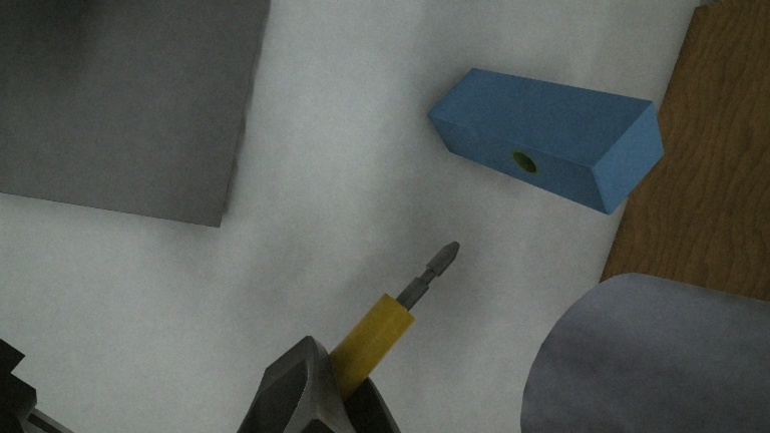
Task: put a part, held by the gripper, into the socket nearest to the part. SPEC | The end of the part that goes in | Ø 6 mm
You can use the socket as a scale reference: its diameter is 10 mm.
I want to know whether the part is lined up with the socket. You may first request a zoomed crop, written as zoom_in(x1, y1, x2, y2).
zoom_in(350, 100, 610, 360)
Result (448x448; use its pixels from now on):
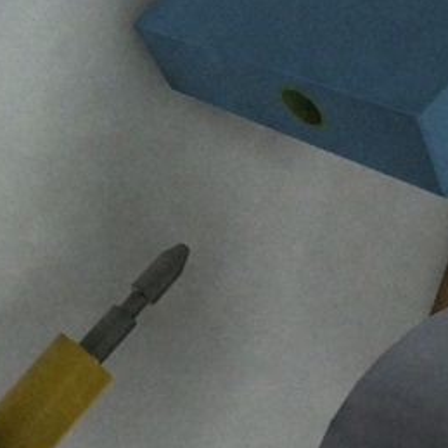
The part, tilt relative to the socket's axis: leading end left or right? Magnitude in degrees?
1 degree left
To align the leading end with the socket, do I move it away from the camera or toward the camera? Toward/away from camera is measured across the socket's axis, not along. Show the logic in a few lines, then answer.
Leading end at (185, 246), socket at (301, 107)
Gap along the axis ≈ 37.3 mm
Pushed straight in, it lands at (306, 116)
Its miss has a component of 3.9 px away from the camera
Scale that way ≈ 2.02 px/mm
Offset = 3.9 / 2.02 = 1.9 mm
Final answer: Toward
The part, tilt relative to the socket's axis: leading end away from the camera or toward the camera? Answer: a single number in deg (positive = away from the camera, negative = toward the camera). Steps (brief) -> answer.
If it were straight, the part would be seen about 78° from end-on
It's seen about 75° from end-on
Its tail end leans 78 - 75 = 3° toward the camera, so its leading end points away from the camera
Final answer: 3
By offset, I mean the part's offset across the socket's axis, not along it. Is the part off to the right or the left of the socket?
It's off to the right.
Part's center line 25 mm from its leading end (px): (102, 339)
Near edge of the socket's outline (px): (308, 99)
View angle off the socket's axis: 66 degrees
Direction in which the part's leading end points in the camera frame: [0.67, -0.71, 0.21]
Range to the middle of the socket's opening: 18.5 cm
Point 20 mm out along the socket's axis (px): (237, 176)
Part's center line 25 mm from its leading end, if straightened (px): (100, 338)
